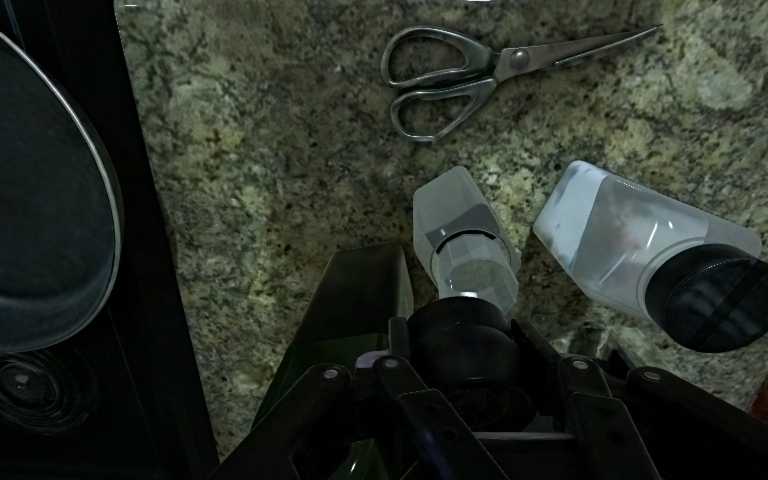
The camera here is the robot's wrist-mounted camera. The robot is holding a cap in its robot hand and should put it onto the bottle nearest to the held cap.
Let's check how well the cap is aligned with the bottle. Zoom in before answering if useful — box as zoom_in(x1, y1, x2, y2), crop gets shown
zoom_in(320, 230, 570, 480)
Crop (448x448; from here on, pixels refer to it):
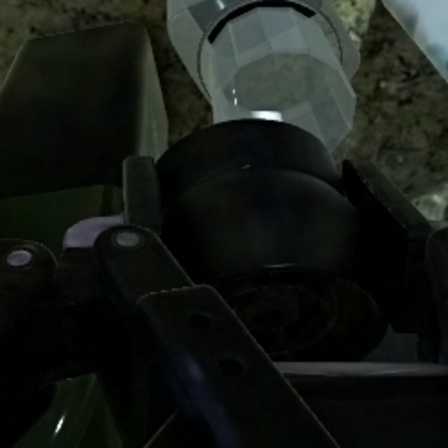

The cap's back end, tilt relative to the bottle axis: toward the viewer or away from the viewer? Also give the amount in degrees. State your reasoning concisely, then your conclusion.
Leading end at (240, 185)
30 mm back along its center line: (263, 294)
If it were straight, that would be at (254, 271)
The difference has a component of 27.7 px away from the viewer
At about 3.69 px/mm, that's 27.7 / 3.69 = 7.5 mm
Its back end leans asin(7.5 / 30) = 14° that way, so its leading end points toward the viewer
Final answer: Away, 14°

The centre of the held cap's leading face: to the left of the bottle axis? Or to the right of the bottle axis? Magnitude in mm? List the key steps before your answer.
Leading end at (240, 185), bottle at (284, 110)
Gap along the axis ≈ 33.2 mm
Pushed straight on, it lands at (229, 117)
Its miss has a component of 55.0 px to the left
Scale that way ≈ 3.44 px/mm
Offset = 55.0 / 3.44 = 16.0 mm
Final answer: Left, 16.0 mm

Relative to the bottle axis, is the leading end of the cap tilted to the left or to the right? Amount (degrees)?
Left, 1°

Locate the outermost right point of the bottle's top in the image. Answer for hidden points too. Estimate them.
(355, 96)

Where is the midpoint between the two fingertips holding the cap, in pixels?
(245, 187)

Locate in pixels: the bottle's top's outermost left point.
(215, 125)

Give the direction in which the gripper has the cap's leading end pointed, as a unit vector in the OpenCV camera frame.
[-0.01, -0.59, 0.81]
